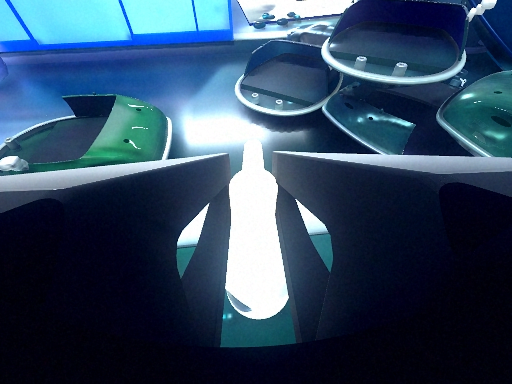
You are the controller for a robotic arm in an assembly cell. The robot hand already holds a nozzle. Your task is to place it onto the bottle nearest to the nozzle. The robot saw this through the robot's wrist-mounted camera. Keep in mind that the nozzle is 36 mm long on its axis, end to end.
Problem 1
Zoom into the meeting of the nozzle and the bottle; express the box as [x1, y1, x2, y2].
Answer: [130, 120, 360, 350]
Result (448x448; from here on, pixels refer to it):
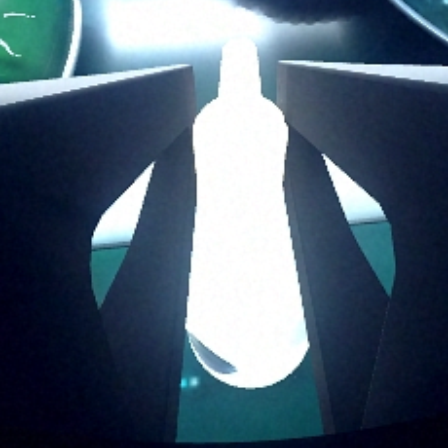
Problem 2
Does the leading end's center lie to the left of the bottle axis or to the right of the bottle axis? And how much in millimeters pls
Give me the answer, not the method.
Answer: Left, 3 mm
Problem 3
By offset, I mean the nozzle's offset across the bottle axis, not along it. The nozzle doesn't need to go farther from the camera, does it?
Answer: Yes, it does.
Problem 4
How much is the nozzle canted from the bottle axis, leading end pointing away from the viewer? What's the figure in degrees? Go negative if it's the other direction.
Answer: -0.8
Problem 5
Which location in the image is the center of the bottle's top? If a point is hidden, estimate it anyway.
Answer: (254, 231)
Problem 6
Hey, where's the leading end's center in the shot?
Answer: (240, 187)
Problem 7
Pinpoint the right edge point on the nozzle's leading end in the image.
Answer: (283, 187)
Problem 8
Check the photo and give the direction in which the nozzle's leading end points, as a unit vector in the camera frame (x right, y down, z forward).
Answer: [0.02, 0.64, 0.76]
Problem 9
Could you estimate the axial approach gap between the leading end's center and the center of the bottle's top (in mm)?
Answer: 26 mm
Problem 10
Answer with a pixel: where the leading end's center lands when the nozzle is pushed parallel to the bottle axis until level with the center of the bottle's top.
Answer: (242, 245)
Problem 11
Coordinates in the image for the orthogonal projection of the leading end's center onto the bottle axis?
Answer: (255, 171)
